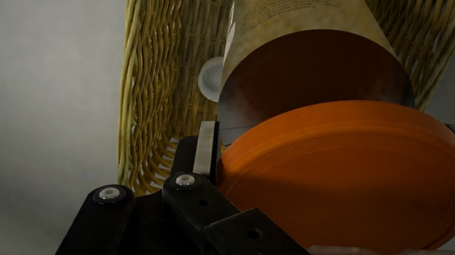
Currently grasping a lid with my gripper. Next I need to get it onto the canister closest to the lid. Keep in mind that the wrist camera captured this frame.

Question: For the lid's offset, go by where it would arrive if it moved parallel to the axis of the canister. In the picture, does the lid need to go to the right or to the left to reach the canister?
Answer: It needs to go to the left.
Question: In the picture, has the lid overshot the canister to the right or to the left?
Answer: It has overshot to the right.
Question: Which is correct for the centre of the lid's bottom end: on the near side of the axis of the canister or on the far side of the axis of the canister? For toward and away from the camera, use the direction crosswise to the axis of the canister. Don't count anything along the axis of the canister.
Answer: Far side
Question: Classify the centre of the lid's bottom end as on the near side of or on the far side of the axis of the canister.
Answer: Far side
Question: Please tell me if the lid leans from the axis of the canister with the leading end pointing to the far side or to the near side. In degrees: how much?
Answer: 12° to the near side
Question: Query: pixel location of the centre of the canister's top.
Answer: (312, 119)
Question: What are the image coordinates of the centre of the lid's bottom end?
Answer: (333, 190)
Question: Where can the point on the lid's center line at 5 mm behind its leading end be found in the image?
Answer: (335, 203)
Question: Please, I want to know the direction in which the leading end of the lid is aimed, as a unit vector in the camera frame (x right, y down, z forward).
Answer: [0.04, -0.69, 0.72]
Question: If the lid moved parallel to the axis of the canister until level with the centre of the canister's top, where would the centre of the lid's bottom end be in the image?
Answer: (319, 123)
